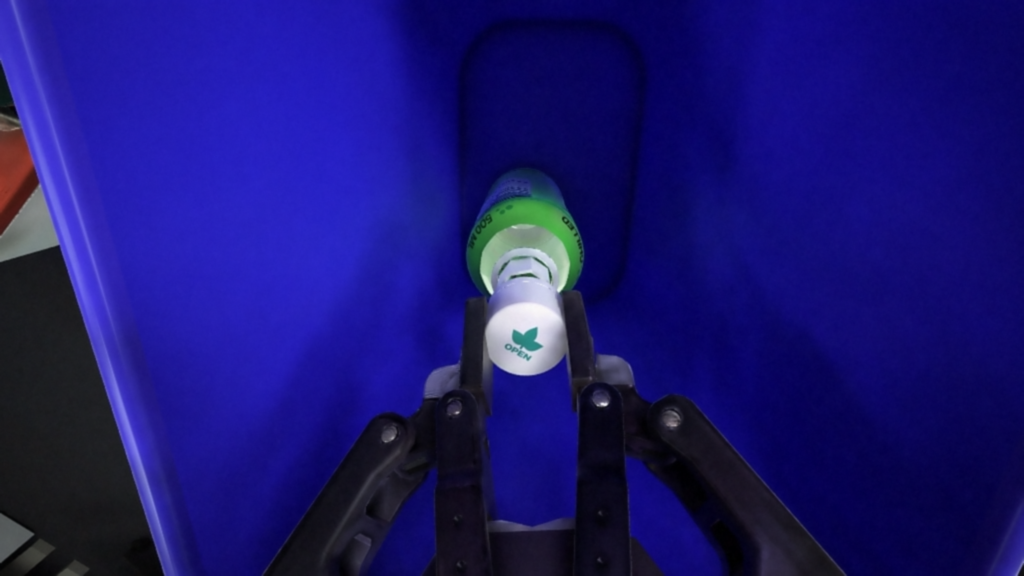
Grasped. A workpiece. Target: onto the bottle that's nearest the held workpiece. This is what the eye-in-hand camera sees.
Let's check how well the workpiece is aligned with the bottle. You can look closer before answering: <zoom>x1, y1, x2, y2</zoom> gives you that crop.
<zoom>450, 260, 600, 410</zoom>
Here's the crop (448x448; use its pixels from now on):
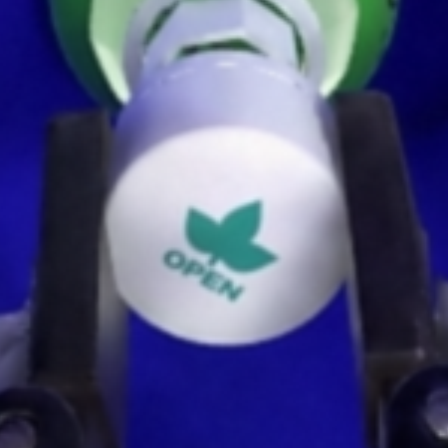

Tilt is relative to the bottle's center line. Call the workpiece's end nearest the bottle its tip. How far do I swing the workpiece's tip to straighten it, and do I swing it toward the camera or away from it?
4°, away from the camera

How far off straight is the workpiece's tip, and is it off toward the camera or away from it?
4°, toward the camera

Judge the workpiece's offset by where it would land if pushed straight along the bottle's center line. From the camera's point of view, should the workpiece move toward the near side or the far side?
Toward the far side.

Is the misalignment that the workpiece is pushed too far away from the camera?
No

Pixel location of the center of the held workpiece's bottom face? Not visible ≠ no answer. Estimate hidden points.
(226, 154)

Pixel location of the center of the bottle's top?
(223, 107)

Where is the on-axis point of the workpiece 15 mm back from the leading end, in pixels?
(226, 216)

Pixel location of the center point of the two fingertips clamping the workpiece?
(224, 143)

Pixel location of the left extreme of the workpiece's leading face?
(110, 155)

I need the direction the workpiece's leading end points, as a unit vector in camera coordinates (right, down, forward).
[0.03, -0.43, 0.90]

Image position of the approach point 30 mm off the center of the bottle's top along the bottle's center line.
(223, 202)

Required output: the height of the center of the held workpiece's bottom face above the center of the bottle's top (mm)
20

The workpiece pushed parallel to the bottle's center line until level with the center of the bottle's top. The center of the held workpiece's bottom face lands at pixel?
(226, 95)

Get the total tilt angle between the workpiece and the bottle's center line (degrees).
4
